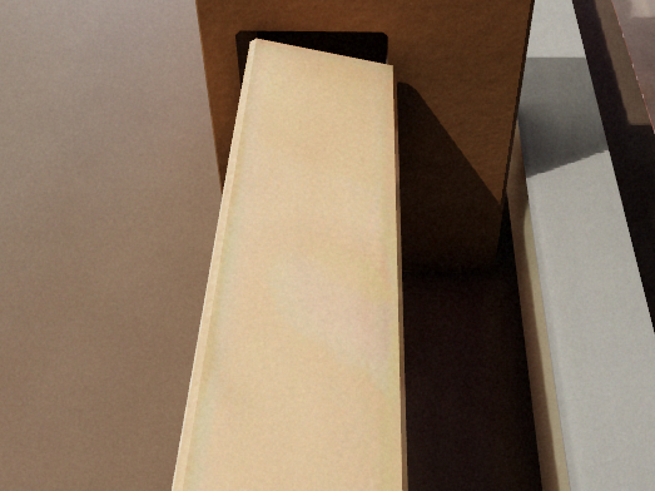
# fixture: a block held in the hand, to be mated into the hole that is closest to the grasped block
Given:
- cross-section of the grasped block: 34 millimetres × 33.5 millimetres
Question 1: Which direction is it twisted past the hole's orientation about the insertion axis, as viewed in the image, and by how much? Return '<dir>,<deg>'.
clockwise,13
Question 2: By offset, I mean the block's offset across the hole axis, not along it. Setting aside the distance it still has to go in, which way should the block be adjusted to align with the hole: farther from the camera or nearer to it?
Nearer
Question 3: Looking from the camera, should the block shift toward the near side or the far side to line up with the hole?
Near side
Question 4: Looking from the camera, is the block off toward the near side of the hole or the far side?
Far side
